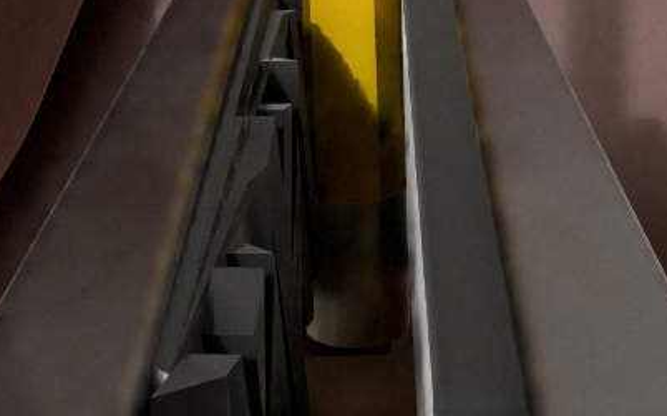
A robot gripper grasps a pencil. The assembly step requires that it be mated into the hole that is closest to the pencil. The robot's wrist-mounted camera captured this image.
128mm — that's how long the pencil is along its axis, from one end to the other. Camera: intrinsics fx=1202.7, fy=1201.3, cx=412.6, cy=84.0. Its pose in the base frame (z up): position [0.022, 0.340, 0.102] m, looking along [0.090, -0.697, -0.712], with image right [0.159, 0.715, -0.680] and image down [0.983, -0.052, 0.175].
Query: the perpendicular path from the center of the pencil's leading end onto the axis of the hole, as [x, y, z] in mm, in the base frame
[-0.6, -3.2, -2.6]
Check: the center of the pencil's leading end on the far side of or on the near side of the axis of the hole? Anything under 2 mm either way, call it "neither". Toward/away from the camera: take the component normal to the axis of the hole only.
near side
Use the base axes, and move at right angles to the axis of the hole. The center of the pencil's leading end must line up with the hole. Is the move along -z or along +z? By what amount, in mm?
3 mm -z
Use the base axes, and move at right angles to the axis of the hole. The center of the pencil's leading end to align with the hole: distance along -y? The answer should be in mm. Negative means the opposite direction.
3
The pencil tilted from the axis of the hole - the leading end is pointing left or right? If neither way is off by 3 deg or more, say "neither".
neither
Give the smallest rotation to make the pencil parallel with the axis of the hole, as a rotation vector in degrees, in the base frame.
[0, 0, -1]
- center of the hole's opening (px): (352, 327)
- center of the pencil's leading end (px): (358, 325)
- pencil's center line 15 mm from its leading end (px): (350, 115)
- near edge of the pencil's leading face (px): (358, 347)
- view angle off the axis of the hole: 66 deg
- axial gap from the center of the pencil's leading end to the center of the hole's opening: 2 mm
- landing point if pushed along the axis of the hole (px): (358, 352)
